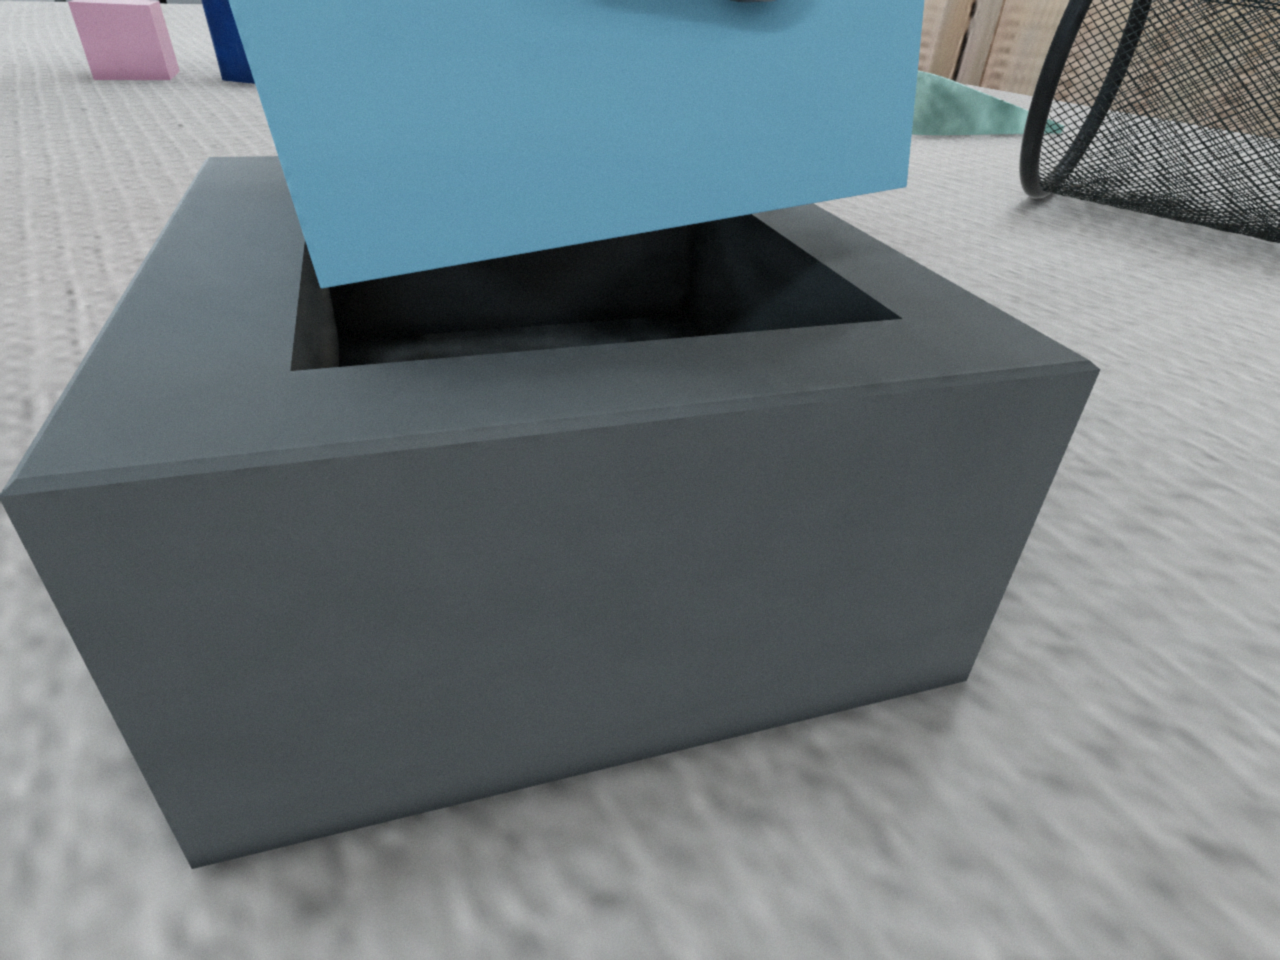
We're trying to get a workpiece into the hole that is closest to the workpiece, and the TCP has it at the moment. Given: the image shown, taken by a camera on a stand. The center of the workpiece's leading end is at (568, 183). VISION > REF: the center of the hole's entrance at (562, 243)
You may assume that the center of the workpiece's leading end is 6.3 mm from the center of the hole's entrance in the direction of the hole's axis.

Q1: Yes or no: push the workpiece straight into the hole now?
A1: No. Tilt the workpiece's back end 8 degrees right and 3 degrees toward the camera, pivoting on its leading end. Then push it straight in.
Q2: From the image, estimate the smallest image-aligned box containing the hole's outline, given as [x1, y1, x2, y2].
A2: [287, 178, 906, 371]
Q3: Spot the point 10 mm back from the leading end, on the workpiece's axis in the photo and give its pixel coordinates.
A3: (554, 79)
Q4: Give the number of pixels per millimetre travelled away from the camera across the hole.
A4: 2.8
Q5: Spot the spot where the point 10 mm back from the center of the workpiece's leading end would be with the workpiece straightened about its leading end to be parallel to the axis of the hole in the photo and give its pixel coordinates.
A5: (567, 79)
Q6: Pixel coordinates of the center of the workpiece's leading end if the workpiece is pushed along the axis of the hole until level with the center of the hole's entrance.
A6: (568, 241)
